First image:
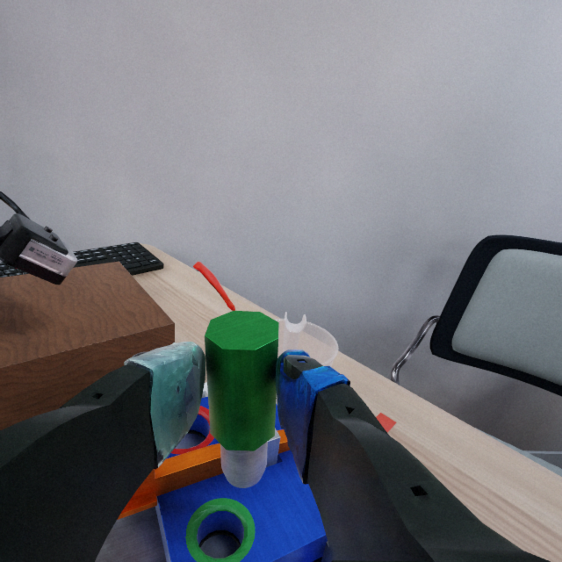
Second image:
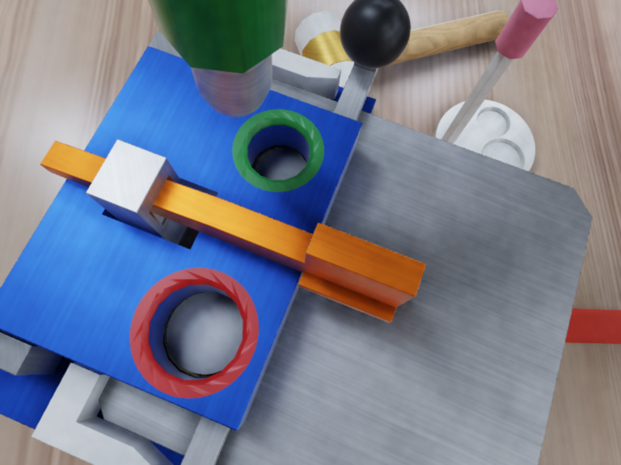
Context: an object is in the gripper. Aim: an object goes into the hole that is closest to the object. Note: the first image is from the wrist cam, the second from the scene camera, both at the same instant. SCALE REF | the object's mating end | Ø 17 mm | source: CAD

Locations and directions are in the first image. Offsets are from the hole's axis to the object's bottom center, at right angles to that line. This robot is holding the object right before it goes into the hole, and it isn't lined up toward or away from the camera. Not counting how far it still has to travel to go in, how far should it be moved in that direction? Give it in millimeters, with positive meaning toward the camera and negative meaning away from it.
+6 mm

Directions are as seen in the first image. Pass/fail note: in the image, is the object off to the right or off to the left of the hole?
Off to the right

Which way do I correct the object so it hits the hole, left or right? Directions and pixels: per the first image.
left

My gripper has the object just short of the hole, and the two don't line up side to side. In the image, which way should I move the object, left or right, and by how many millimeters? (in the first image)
Left, 7 mm

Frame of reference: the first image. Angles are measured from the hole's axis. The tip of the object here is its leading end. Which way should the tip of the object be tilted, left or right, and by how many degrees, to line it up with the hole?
Left, 4.4 degrees

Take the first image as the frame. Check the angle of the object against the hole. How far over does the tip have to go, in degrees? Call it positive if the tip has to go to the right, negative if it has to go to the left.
-4.4°
